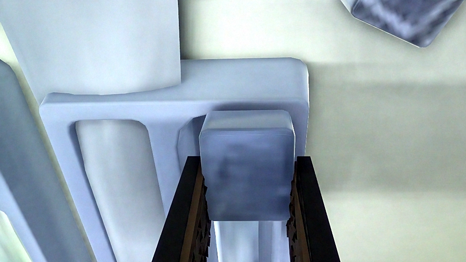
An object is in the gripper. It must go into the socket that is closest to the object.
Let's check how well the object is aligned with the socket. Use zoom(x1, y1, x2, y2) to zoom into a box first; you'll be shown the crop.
zoom(120, 0, 380, 260)
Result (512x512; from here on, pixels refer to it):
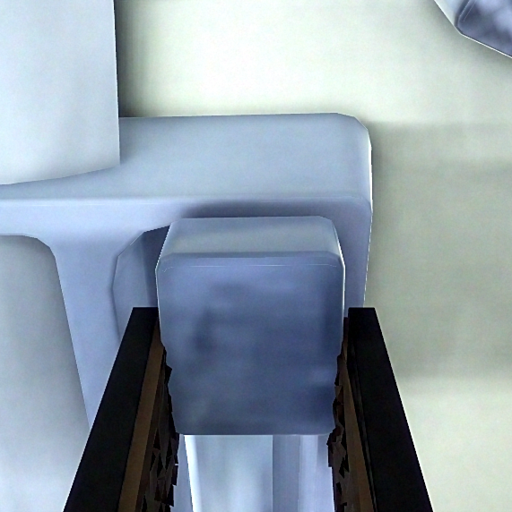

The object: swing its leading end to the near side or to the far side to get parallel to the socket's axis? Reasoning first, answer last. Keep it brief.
If it were straight, the object would be seen about 38° from end-on
It's seen about 27° from end-on
Its tail end leans 38 - 27 = 11° to the near side, so its leading end points to the far side
=> near side

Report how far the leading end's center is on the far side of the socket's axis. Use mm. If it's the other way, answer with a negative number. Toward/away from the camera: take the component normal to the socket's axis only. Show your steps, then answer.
Leading end at (253, 300), socket at (216, 322)
Gap along the axis ≈ 5.8 mm
Pushed straight in, it lands at (252, 280)
Its miss has a component of 42.4 px to the near side
Scale that way ≈ 4.32 px/mm
Offset = 42.4 / 4.32 = 9.8 mm
=> -9.8

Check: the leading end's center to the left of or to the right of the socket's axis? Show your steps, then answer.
Leading end at (253, 300), socket at (216, 322)
Gap along the axis ≈ 5.8 mm
Pushed straight in, it lands at (252, 280)
Its miss has a component of 35.1 px right
Scale that way ≈ 5.48 px/mm
Offset = 35.1 / 5.48 = 6.4 mm
=> right

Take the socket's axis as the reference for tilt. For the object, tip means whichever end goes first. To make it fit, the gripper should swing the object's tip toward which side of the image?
Left

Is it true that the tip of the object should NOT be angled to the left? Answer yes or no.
no

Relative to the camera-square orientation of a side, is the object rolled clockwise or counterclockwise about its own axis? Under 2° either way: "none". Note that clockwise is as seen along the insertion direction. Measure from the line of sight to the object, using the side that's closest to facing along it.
counterclockwise

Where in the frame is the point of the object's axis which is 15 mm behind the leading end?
(251, 344)

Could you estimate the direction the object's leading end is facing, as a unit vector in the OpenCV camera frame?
[0.05, -0.39, 0.92]

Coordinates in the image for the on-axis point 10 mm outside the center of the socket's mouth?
(214, 358)

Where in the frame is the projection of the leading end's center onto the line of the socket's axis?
(215, 343)

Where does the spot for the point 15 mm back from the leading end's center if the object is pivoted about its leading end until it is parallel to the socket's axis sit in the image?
(253, 360)

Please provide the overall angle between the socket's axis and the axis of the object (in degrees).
11°
